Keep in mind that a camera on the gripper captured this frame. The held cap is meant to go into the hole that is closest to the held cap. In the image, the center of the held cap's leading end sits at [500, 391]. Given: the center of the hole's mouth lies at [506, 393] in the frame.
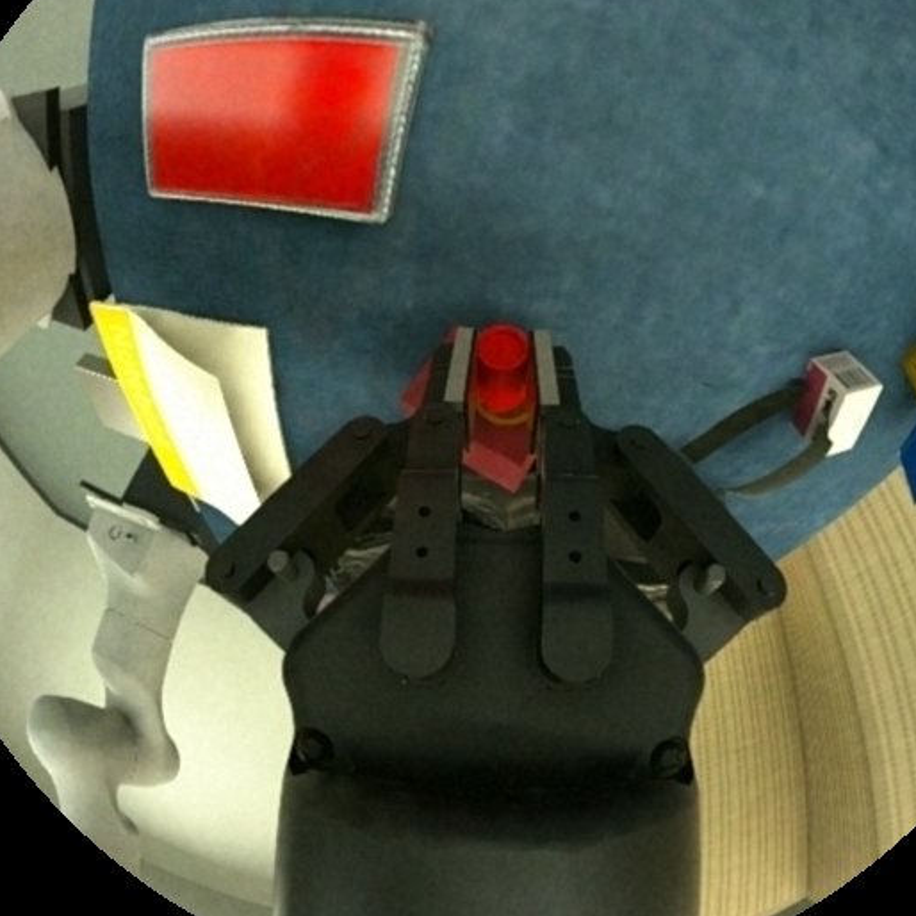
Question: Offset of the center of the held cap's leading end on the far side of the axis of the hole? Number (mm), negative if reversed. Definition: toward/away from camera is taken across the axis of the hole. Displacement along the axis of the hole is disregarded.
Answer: -2.9

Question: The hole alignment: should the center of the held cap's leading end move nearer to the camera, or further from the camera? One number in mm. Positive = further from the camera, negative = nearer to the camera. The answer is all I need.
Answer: 2.9

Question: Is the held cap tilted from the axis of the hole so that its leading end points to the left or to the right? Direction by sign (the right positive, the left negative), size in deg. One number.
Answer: 1

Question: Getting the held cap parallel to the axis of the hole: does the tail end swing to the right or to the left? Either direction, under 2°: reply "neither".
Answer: neither
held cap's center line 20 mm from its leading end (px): [502, 364]
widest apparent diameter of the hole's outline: 56 px
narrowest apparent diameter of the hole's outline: 50 px
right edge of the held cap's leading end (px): [523, 393]
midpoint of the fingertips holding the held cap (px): [502, 363]
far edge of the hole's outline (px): [508, 369]
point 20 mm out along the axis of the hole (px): [508, 367]
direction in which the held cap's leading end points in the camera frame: [-0.01, 0.47, 0.88]
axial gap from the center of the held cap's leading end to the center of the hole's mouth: 6.6 mm
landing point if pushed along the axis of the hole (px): [500, 399]
